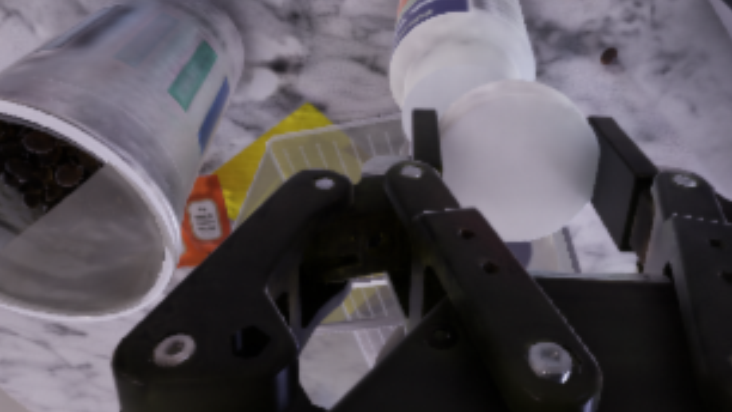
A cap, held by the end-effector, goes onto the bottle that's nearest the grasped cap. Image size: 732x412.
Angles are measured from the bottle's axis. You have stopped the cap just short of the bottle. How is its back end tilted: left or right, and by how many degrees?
Right, 4°
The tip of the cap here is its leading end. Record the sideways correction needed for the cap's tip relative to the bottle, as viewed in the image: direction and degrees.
Right, 4°
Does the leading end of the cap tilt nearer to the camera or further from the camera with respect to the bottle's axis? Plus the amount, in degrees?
11 deg further
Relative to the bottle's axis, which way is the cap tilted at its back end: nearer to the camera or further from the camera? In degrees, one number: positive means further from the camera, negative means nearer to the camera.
-11
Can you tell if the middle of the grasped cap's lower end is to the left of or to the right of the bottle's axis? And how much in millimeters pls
12.6 mm right
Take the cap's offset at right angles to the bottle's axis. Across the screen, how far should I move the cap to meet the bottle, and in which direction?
12.6 mm to the left
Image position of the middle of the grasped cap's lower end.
(509, 154)
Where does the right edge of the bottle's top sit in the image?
(528, 112)
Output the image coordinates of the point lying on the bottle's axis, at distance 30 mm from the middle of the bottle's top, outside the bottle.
(467, 181)
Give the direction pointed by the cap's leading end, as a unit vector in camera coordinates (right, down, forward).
[0.04, -0.37, 0.93]
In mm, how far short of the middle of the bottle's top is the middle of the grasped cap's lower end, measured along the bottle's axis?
20.5 mm
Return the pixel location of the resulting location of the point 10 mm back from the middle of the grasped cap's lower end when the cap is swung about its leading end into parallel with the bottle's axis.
(512, 177)
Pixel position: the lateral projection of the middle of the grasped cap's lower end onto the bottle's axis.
(466, 160)
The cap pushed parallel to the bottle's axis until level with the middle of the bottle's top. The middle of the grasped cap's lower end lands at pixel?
(503, 113)
